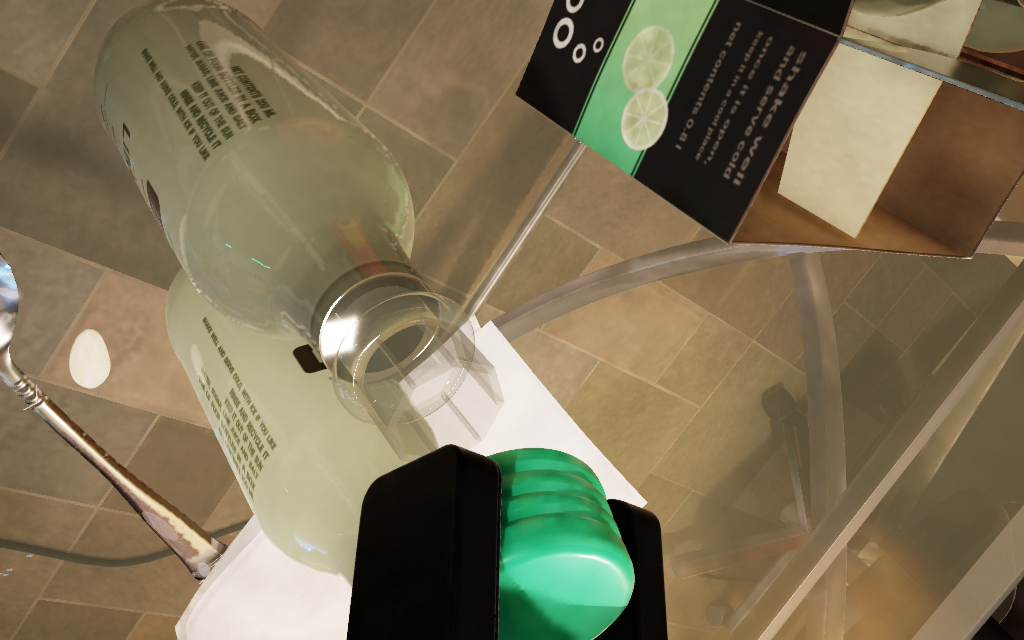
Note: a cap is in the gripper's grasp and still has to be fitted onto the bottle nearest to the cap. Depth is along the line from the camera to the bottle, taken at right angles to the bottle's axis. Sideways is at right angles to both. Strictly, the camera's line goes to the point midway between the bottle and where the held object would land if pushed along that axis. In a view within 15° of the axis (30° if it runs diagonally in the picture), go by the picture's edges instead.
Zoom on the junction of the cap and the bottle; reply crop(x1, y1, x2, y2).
crop(220, 230, 630, 640)
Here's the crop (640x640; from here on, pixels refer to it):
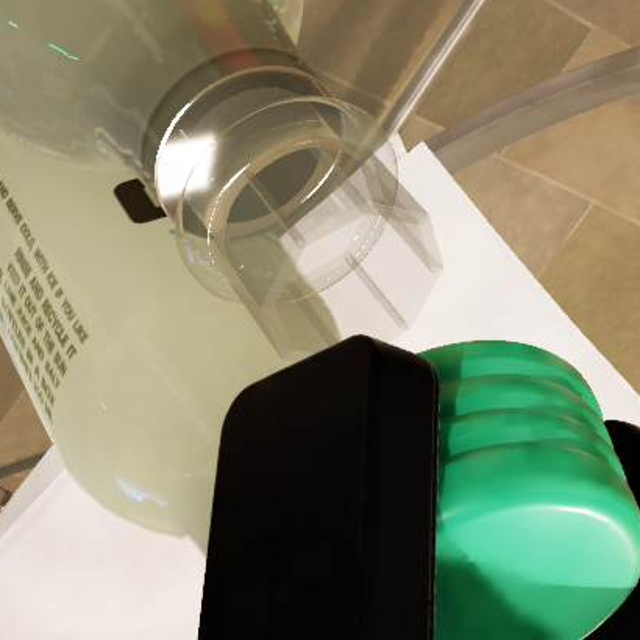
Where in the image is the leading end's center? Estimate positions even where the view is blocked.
[453, 436]
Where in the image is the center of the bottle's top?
[355, 287]
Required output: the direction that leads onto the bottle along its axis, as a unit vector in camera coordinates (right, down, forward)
[-0.50, -0.50, 0.71]
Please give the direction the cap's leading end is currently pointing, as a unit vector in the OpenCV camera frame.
[-0.23, -0.62, 0.75]
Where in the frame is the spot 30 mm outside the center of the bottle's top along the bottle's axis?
[511, 485]
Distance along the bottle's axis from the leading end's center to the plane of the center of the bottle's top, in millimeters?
22.8 mm
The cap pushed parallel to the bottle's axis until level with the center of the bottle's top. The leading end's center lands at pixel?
[340, 290]
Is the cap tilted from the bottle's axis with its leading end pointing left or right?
Right
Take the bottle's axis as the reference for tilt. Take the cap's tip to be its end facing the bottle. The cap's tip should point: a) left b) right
a
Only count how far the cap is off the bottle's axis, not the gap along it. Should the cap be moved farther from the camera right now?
Yes
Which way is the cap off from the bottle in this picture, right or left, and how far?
Left, 1.4 mm
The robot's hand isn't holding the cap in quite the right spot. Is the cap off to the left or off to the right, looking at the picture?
It's off to the left.
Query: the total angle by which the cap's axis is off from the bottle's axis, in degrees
17°
